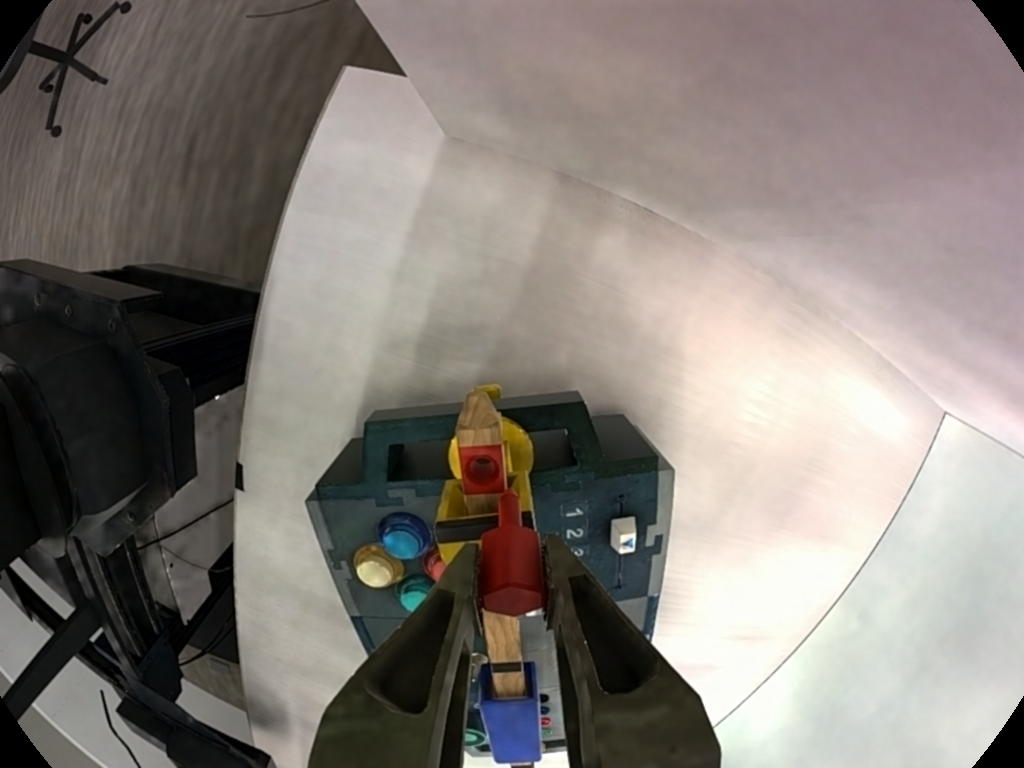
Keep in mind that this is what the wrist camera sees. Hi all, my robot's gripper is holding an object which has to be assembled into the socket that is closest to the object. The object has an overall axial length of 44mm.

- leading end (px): [509, 490]
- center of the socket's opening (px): [482, 470]
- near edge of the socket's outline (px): [482, 456]
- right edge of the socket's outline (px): [498, 471]
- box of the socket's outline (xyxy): [466, 456, 498, 484]
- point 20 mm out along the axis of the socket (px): [479, 498]
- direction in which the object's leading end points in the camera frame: [-0.03, -0.50, 0.87]
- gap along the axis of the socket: 10.7 mm
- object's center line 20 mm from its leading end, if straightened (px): [510, 523]
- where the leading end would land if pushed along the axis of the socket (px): [508, 476]
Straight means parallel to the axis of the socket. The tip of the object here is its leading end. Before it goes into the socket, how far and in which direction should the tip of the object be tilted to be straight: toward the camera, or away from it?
14.8° away from the camera
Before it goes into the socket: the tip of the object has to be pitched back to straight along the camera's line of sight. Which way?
Away from the lens
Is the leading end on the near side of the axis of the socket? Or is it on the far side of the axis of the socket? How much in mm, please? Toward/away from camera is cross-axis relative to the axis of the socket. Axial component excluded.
2.0 mm to the far side
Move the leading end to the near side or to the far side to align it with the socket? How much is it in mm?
2.0 mm to the near side
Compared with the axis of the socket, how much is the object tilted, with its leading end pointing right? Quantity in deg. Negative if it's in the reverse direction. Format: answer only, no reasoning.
-0.6
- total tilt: 14.8°
